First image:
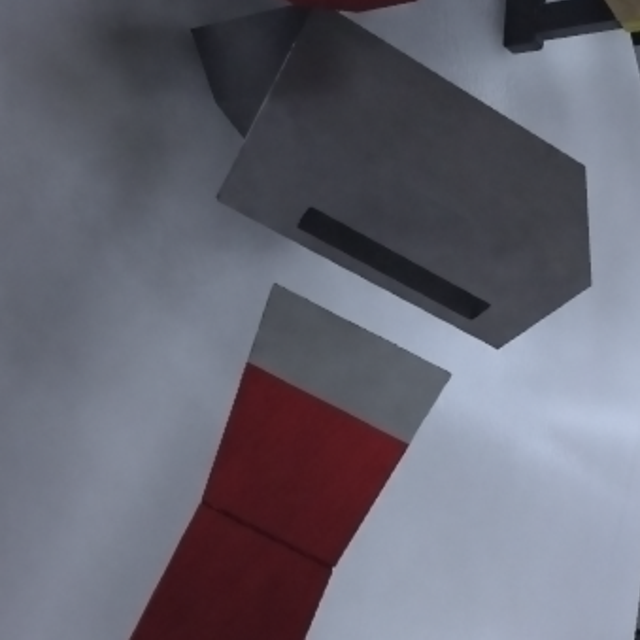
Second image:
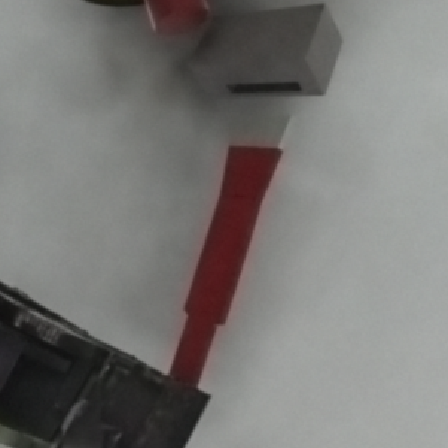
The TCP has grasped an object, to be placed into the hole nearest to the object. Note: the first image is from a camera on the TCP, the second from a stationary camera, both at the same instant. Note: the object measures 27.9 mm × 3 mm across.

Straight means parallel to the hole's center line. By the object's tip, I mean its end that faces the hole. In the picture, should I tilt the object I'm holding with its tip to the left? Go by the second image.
No
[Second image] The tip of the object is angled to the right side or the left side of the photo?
It is angled to the left side.
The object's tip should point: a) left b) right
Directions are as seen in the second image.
b
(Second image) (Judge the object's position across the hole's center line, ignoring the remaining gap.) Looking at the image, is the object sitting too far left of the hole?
No
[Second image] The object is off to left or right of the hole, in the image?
Right
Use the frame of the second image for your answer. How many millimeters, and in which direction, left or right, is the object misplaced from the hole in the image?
4 mm, right
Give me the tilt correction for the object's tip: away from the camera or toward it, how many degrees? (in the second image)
Away from the camera, 16.0°
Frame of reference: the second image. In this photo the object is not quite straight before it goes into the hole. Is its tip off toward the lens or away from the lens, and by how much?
Toward the lens, 16.0°
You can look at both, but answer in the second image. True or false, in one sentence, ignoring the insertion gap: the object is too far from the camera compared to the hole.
True, it is too far from the camera.
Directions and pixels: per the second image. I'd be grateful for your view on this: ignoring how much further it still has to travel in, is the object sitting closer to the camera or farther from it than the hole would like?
farther
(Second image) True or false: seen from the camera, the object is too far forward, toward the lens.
False
